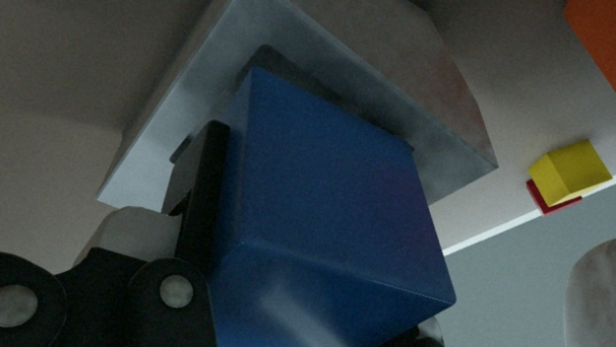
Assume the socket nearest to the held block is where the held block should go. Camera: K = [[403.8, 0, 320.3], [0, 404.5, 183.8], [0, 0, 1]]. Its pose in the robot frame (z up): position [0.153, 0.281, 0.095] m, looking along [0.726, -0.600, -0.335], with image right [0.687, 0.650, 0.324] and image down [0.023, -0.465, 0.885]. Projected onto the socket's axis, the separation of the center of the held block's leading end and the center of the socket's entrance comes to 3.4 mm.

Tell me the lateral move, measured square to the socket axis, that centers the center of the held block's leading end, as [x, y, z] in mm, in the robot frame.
[-0.8, -0.7, -0.4]
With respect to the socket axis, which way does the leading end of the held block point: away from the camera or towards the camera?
Away
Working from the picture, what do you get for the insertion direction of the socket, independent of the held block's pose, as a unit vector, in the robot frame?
[0.46, 0.00, -0.89]
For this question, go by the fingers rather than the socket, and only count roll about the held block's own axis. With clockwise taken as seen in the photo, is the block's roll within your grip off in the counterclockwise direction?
Yes
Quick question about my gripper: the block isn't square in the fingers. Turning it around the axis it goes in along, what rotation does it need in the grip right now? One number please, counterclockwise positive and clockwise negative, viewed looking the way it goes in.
-6°
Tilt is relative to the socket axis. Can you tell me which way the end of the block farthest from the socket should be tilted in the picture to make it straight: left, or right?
Left
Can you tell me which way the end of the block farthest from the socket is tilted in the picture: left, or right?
Right
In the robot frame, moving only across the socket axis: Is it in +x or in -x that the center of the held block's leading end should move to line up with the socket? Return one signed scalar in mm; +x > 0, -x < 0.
-0.8
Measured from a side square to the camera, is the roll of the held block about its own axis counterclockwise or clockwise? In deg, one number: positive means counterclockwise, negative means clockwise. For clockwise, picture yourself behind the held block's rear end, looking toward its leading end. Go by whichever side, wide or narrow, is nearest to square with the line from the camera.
-31
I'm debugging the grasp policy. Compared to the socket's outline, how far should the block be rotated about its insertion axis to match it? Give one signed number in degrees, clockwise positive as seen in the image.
6°
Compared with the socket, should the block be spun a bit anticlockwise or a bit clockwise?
clockwise
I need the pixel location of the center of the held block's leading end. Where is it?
(291, 164)
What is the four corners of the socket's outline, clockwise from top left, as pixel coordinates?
(263, 41), (417, 149), (304, 225), (167, 160)
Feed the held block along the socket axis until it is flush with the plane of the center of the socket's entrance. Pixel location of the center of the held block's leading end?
(292, 155)
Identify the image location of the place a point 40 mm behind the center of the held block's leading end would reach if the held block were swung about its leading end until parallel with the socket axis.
(279, 293)
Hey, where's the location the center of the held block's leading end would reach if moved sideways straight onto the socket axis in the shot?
(288, 163)
